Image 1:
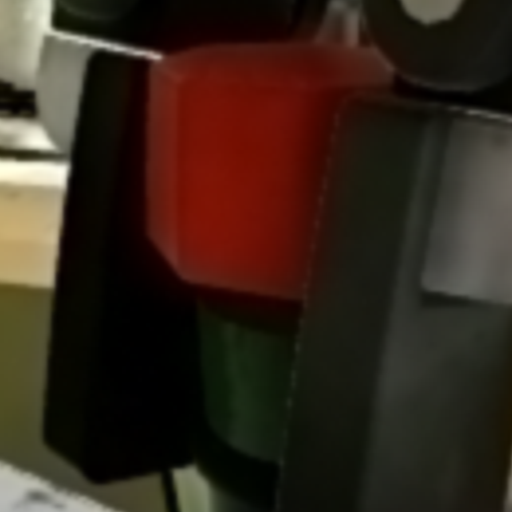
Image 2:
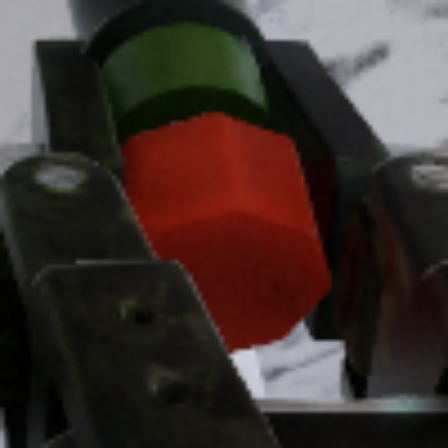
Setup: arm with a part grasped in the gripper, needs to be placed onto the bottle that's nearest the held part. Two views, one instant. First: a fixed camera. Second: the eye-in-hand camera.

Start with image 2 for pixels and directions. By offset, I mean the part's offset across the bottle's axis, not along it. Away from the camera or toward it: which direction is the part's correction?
Toward the camera.
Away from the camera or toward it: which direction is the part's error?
Away from the camera.
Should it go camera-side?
Yes.
